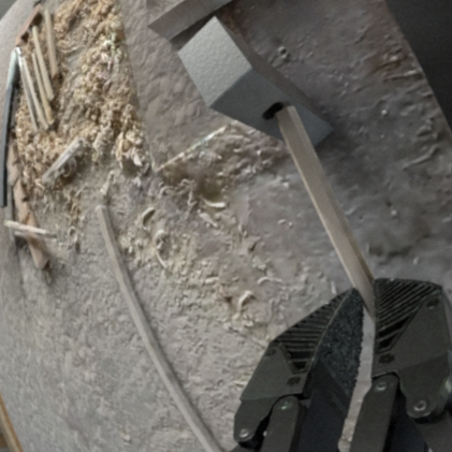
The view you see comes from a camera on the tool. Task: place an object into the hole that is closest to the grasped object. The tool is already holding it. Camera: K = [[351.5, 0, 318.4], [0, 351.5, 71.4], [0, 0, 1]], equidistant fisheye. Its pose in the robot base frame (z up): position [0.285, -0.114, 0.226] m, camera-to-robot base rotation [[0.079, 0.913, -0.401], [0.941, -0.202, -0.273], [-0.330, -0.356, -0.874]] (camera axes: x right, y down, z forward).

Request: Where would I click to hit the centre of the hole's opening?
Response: (273, 111)
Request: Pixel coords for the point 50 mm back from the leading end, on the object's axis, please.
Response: (326, 204)
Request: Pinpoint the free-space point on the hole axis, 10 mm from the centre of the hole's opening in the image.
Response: (284, 125)
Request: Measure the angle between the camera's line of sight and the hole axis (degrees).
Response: 61°
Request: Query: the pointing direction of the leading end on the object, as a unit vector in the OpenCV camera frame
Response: [-0.42, -0.85, 0.31]
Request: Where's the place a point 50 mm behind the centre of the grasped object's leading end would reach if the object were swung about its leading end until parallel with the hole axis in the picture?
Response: (346, 189)
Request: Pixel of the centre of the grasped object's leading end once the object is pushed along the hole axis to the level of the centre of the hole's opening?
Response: (281, 107)
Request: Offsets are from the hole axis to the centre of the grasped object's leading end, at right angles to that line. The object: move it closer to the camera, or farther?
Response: Closer
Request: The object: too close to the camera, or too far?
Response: Too far
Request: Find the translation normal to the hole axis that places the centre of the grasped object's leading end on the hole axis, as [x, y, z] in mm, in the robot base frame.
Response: [2.2, -3.3, 2.8]
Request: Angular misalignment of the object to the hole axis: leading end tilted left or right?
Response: right
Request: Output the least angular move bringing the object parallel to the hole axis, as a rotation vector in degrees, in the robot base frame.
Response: [5, -8, 15]
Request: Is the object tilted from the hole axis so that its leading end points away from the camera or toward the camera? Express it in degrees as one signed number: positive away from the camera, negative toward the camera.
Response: -13
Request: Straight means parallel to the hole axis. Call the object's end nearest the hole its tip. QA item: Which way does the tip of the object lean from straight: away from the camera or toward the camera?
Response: The tip leans 13° toward the camera.
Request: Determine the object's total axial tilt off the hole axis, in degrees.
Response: 18°
